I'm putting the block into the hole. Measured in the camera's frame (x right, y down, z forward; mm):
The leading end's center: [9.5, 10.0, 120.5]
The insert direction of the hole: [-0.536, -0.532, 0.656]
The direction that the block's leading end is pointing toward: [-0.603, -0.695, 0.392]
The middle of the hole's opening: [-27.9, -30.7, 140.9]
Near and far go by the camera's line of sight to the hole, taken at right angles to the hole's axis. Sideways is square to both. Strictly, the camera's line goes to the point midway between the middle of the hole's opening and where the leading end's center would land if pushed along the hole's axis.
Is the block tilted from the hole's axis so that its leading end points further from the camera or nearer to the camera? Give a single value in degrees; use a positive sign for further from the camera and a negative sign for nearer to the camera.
-17.8

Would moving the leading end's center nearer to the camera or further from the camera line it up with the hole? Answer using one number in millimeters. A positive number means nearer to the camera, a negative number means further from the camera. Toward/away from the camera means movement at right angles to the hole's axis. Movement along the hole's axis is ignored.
20.8

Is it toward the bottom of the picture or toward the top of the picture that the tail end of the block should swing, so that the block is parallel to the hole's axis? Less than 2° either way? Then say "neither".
up

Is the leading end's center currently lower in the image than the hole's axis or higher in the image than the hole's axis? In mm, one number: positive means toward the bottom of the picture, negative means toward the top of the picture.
2.8
